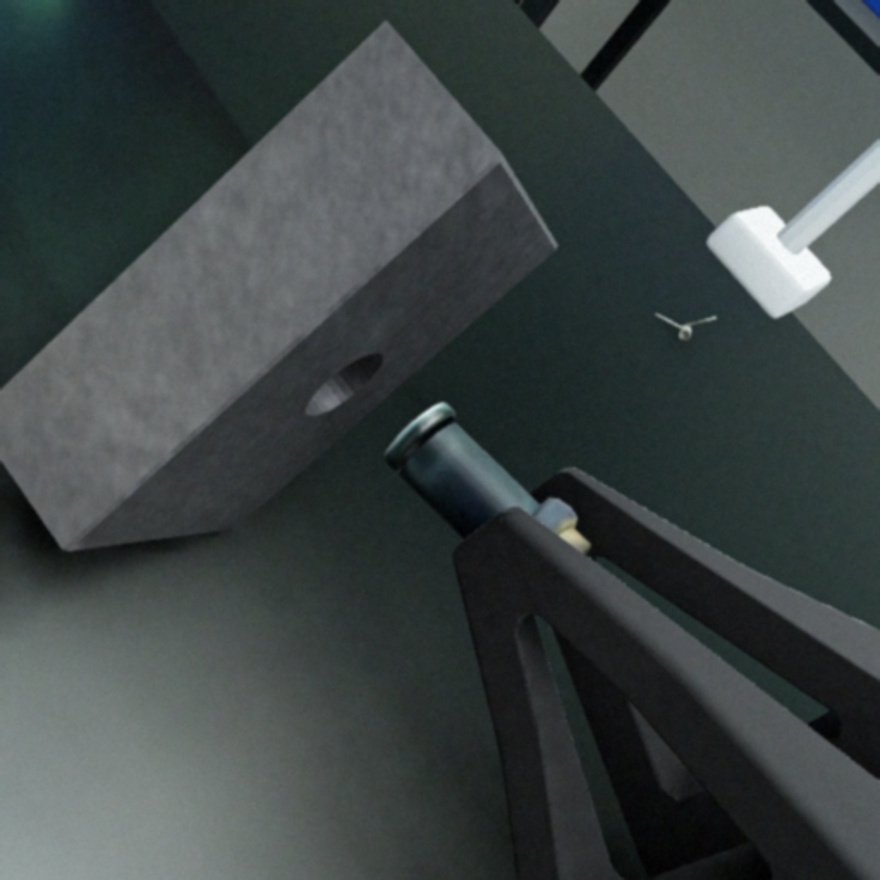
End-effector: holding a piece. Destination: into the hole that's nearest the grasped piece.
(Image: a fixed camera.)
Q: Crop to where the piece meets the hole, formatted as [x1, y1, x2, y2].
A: [270, 270, 550, 550]
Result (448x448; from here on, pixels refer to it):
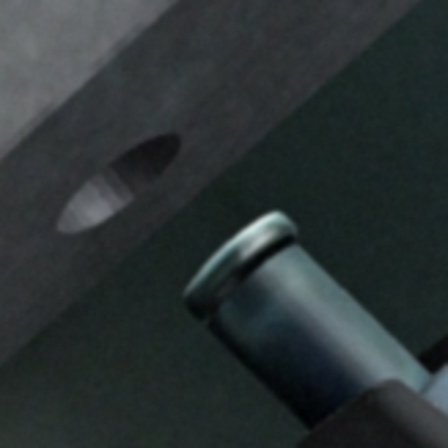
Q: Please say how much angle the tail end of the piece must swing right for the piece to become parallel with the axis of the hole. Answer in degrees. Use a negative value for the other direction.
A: -4.6
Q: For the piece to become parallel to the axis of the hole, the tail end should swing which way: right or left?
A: left
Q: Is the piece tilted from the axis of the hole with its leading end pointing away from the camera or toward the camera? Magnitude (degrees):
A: away, 0.3°
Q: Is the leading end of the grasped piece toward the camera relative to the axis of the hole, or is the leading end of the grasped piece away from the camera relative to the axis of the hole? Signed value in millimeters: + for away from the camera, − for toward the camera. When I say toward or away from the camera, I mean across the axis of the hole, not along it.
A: 2.3
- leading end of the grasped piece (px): (231, 257)
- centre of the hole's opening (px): (120, 184)
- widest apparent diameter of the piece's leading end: 136 px
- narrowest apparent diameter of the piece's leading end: 28 px
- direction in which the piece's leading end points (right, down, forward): [-0.67, -0.72, 0.18]
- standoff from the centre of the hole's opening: 13.1 mm
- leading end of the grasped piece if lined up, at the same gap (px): (195, 280)
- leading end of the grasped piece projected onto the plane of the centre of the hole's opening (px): (156, 163)
